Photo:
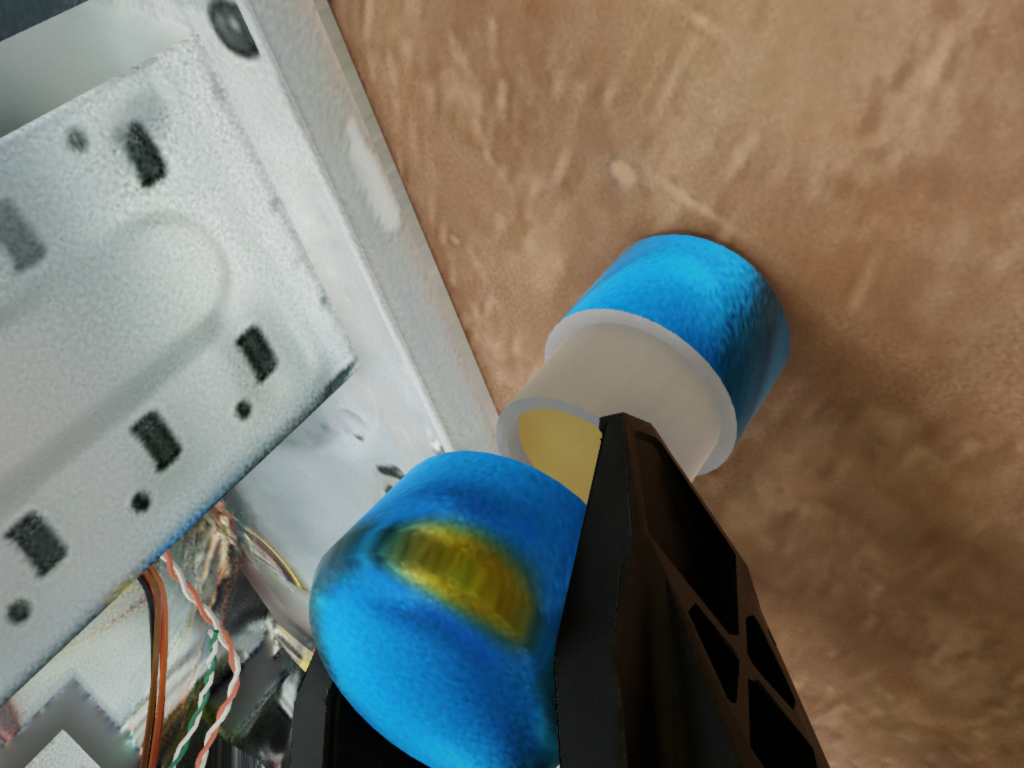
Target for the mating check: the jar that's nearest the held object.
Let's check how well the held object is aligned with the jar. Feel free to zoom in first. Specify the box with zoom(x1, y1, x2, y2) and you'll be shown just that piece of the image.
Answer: zoom(270, 220, 800, 750)
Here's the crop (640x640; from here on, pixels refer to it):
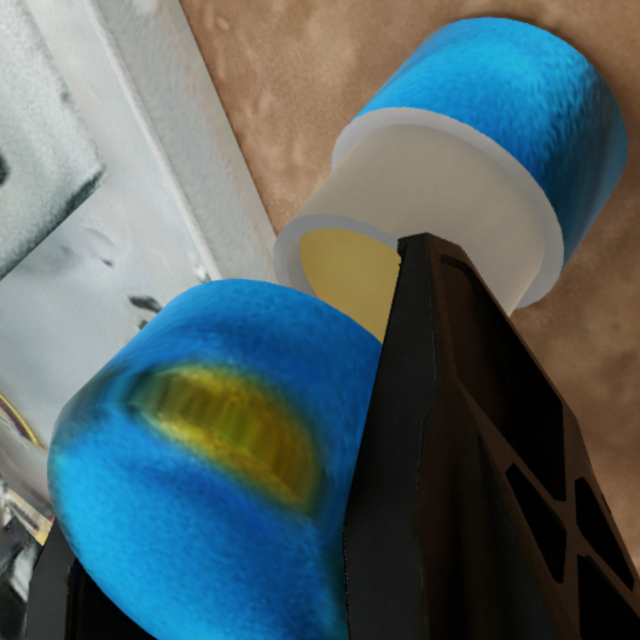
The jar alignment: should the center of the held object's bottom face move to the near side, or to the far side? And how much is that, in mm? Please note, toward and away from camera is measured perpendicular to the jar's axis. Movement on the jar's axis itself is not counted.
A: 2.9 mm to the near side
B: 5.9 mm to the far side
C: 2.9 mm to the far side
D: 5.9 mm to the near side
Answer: B
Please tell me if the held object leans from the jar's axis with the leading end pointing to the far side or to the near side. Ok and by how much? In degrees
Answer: far side, 15°
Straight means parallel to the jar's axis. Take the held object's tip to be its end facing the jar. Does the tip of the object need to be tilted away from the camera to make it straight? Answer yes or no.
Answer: no
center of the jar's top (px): [371, 306]
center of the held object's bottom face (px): [290, 418]
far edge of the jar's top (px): [335, 355]
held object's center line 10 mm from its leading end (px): [240, 483]
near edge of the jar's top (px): [415, 249]
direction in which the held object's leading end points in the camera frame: [0.46, -0.46, 0.76]
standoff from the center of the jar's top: 20.2 mm
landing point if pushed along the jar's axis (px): [390, 284]
